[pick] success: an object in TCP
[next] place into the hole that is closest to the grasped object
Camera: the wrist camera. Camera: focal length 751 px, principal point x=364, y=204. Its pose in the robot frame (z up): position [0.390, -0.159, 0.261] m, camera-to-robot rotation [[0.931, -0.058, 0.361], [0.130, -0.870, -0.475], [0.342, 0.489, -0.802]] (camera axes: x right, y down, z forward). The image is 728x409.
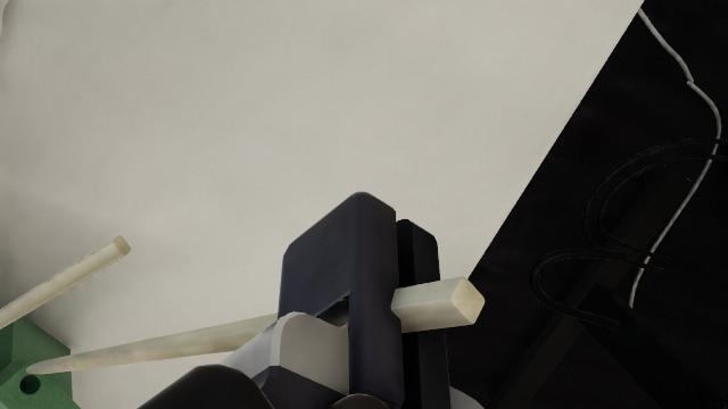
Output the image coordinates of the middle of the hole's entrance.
x=30, y=384
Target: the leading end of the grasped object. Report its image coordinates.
x=28, y=369
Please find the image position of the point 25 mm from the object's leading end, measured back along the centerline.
x=48, y=366
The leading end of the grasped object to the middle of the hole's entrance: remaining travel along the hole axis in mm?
0 mm
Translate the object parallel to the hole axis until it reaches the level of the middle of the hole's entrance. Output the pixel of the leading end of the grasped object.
x=28, y=369
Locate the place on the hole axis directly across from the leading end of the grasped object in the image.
x=30, y=384
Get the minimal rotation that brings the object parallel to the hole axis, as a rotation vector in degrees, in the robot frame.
[0, 1, -1]
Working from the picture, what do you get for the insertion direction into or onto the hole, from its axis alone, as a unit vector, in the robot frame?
[-0.32, -0.63, -0.71]
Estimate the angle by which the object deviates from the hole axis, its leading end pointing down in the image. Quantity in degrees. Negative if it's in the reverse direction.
0
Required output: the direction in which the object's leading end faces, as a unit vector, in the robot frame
[-0.30, -0.63, -0.72]
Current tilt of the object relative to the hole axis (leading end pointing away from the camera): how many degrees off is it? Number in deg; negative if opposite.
1
